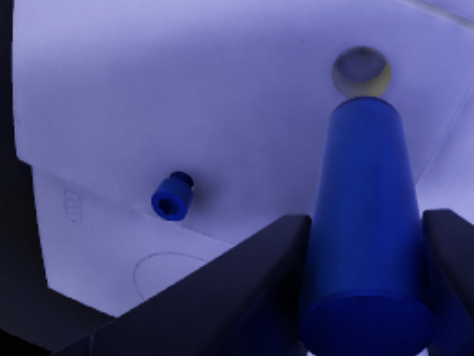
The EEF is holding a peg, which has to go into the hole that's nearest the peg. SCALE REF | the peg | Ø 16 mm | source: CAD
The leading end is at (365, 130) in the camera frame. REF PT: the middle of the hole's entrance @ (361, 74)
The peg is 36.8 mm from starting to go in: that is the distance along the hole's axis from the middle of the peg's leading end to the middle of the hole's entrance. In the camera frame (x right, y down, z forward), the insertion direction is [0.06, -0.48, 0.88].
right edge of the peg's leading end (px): (403, 129)
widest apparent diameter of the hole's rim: 59 px
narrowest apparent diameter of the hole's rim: 54 px
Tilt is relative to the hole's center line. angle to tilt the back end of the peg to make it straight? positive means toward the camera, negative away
-2°
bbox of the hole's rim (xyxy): [332, 47, 390, 101]
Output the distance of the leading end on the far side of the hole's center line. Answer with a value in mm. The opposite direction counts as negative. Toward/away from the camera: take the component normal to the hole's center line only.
-2.5
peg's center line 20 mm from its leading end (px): (365, 187)
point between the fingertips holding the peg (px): (377, 231)
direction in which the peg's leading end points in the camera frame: [0.07, -0.46, 0.89]
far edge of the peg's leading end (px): (366, 163)
